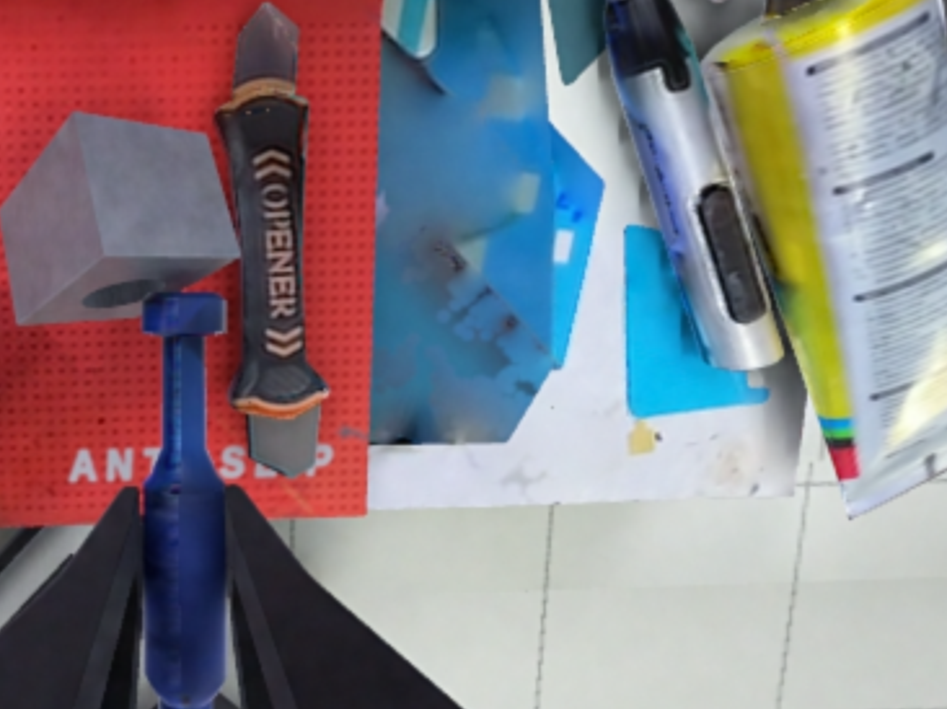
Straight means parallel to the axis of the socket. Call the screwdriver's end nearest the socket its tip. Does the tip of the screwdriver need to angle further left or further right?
Further left

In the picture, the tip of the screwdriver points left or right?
right

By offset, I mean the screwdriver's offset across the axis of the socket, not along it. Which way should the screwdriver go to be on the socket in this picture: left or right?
left

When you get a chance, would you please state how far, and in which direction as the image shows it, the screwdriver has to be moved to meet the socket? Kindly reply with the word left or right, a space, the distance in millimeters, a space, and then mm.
left 12 mm

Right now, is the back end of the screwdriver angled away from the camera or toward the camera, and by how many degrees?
Away from the camera, 11 degrees
